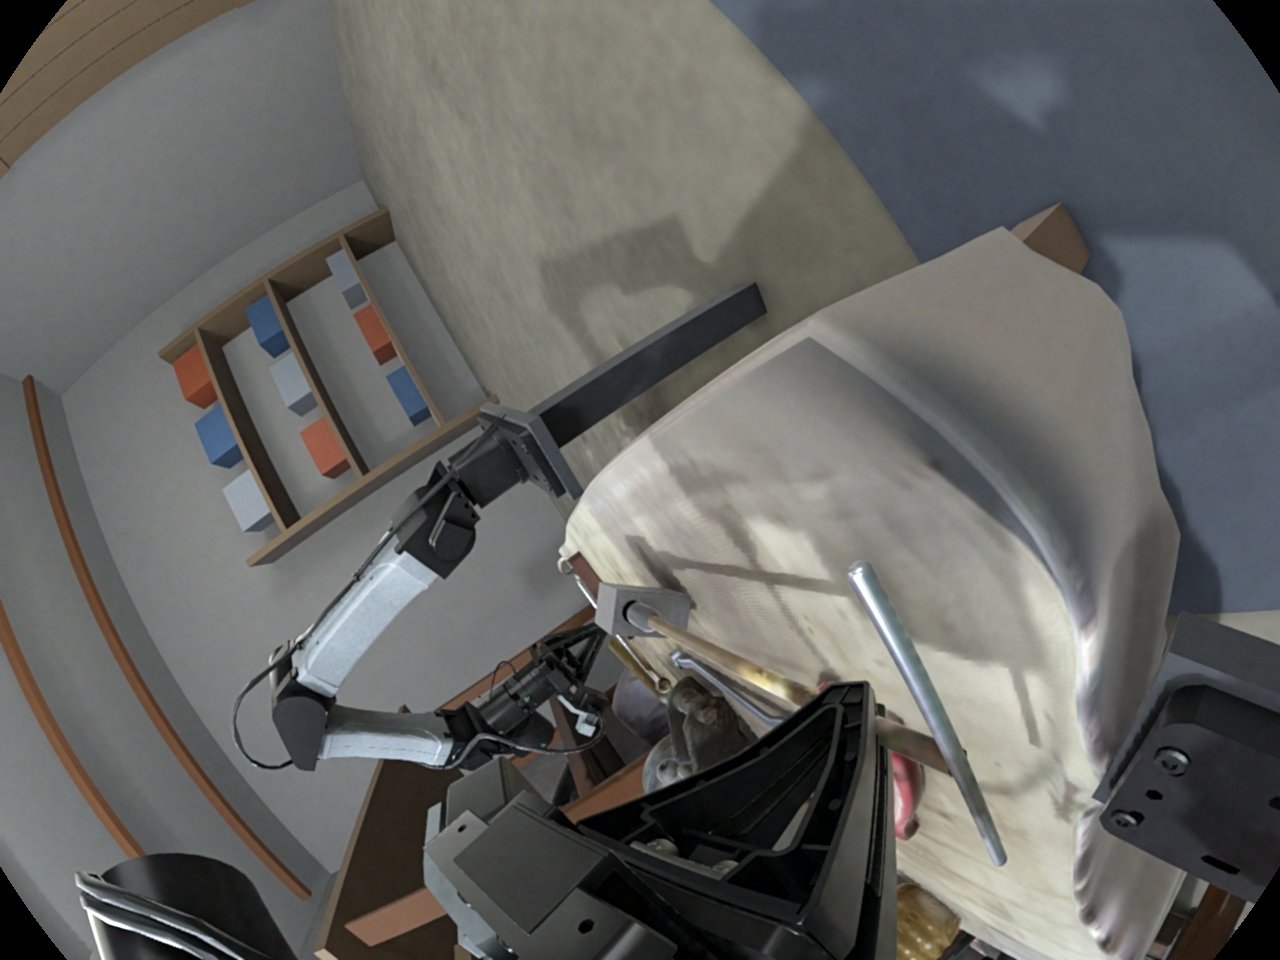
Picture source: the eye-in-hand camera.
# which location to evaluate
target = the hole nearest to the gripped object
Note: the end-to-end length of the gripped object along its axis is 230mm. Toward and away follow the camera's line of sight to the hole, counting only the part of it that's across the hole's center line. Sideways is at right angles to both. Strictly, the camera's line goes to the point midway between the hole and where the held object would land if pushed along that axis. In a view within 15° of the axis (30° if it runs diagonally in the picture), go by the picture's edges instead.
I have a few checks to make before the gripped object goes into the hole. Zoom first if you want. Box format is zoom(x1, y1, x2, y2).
zoom(590, 560, 690, 660)
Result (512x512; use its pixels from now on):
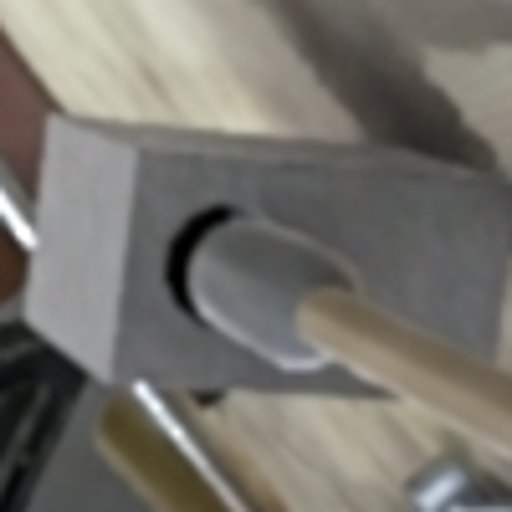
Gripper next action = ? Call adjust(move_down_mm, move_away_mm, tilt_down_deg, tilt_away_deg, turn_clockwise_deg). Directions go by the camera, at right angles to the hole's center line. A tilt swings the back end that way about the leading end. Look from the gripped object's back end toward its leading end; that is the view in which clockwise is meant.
adjust(0.1, 0.2, 0, -1, 0)
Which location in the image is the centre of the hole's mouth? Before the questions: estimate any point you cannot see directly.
[225, 266]
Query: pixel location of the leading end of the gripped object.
[246, 275]
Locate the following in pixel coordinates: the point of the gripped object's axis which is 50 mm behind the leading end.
[401, 357]
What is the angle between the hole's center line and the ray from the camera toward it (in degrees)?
19 degrees
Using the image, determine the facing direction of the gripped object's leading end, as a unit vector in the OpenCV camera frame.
[-0.31, 0.08, 0.95]
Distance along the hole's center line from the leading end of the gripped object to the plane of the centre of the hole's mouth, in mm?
8 mm
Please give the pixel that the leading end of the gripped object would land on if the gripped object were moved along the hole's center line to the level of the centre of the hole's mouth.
[225, 264]
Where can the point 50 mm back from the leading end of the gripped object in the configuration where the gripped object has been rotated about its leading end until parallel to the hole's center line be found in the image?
[397, 352]
